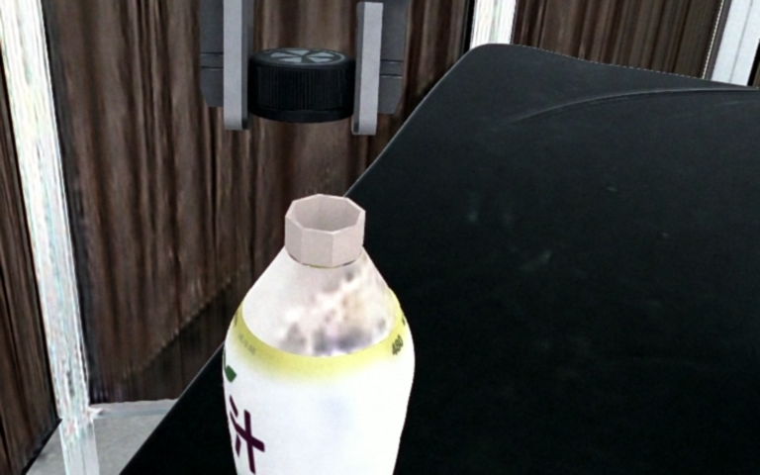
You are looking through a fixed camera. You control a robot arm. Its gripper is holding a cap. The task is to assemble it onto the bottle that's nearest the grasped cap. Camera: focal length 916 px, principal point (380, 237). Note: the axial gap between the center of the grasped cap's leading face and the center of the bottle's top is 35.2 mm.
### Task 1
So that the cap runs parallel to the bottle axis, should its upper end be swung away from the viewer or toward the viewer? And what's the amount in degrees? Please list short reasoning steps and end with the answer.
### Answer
If it were straight, the cap would be seen about 67° from end-on
It's seen about 76° from end-on
Its upper end leans 76 - 67 = 9° away from the viewer, so its bottom points toward the viewer
Answer: Toward, 9°
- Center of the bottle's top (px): (325, 213)
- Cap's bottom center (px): (302, 110)
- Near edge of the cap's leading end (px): (301, 123)
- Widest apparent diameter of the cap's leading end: 106 px
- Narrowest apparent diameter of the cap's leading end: 26 px
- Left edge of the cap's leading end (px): (249, 108)
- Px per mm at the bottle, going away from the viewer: 1.5
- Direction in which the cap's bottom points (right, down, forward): [-0.04, 0.93, 0.37]
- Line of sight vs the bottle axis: 60°
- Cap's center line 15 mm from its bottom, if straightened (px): (303, 62)
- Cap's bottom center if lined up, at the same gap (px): (329, 111)
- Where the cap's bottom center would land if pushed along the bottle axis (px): (300, 211)
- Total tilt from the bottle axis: 10°
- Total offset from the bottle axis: 8.2 mm
